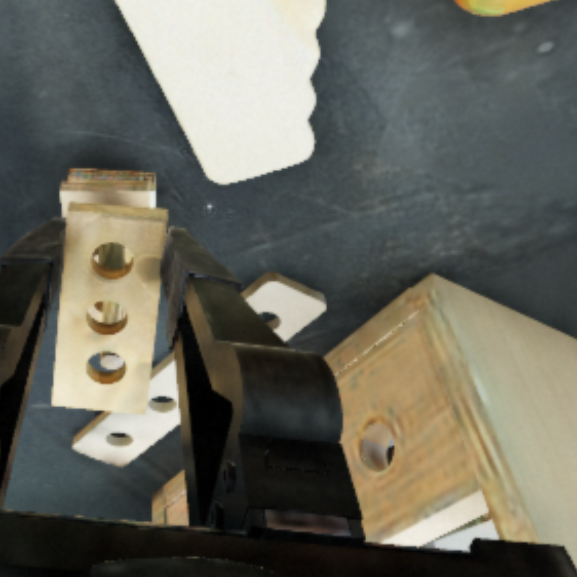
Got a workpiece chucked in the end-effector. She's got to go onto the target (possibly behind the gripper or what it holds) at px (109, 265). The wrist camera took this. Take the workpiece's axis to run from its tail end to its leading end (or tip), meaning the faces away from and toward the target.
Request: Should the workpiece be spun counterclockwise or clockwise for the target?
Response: Counterclockwise
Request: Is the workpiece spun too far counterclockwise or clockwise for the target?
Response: Clockwise
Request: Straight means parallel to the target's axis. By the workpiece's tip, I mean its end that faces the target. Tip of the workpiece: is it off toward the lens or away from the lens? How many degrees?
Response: Away from the lens, 14.7°
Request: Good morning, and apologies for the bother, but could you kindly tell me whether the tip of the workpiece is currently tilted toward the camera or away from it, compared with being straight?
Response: Away
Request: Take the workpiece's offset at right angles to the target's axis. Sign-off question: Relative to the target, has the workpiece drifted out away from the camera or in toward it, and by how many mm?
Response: In toward the camera, 14.1 mm
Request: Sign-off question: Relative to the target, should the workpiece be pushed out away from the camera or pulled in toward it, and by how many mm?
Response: Out away from the camera, 14.1 mm
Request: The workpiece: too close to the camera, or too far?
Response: Too close
